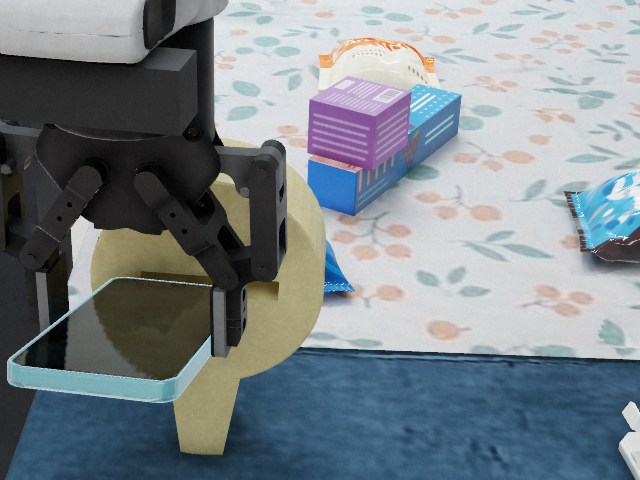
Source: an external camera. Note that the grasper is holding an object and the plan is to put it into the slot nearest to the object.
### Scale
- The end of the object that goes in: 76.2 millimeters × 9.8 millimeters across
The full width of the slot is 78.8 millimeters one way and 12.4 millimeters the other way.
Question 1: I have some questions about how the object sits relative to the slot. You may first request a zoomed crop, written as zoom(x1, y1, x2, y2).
zoom(20, 190, 310, 480)
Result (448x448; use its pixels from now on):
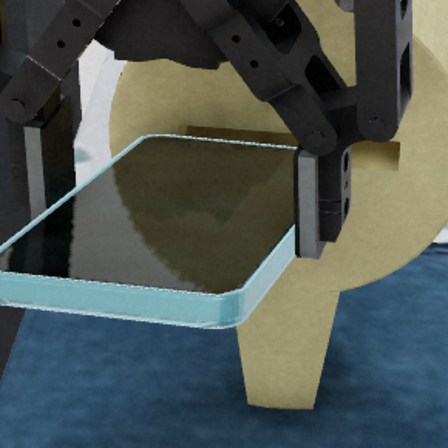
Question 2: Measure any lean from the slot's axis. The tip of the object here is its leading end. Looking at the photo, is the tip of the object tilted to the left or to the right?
To the right.
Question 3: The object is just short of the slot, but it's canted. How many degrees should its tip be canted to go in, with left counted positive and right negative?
+11°
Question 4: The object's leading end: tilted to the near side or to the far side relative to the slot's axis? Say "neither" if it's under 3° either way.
Far side
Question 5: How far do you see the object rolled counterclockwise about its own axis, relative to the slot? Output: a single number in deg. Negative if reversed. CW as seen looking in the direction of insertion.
+2
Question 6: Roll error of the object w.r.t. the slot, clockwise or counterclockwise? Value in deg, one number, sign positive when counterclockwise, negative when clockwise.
+2
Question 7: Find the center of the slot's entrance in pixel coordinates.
(289, 148)
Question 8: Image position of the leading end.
(249, 155)
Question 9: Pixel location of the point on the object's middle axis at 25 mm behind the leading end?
(230, 174)
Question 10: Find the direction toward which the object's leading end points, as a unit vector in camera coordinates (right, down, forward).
[0.15, -0.22, 0.96]
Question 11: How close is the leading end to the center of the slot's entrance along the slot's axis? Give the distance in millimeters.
6 mm
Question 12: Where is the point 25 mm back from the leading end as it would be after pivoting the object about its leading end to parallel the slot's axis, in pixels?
(240, 193)
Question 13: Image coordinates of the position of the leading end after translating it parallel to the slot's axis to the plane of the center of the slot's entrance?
(251, 146)
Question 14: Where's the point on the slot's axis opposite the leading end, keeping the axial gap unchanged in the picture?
(287, 157)
